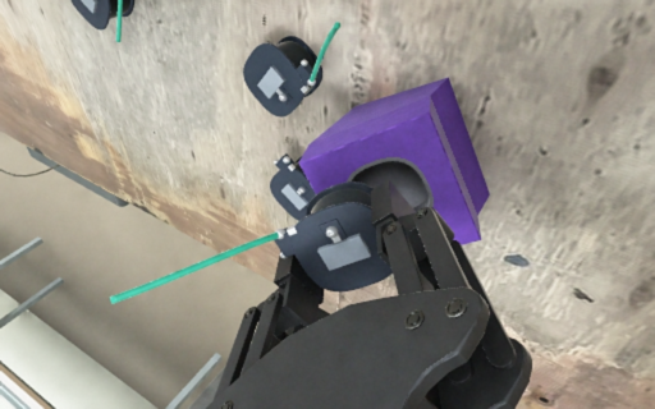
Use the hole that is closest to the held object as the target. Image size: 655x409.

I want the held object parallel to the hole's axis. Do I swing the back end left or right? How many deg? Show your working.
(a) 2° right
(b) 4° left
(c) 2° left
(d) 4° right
Leading end at [349, 218]
50 mm back along its center line: [336, 306]
If it were straight, that would be at [323, 306]
The difference has a component of 12.6 px right
At about 3.35 px/mm, that's 12.6 / 3.35 = 3.8 mm
Its back end leans asin(3.8 / 50) = 4° that way, so its leading end points left
Final answer: b

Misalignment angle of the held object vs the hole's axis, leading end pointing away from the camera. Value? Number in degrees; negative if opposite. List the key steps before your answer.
If it were straight, the held object would be seen about 33° from end-on
It's seen about 32° from end-on
Its back end leans 33 - 32 = 1° closer to the camera, so its leading end points farther from the camera
Final answer: +1

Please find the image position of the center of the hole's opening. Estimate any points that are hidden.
[388, 197]

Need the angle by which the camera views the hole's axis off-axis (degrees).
30°

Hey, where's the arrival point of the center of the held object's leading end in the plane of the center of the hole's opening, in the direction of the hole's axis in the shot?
[357, 191]

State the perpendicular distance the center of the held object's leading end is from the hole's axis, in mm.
13.7 mm
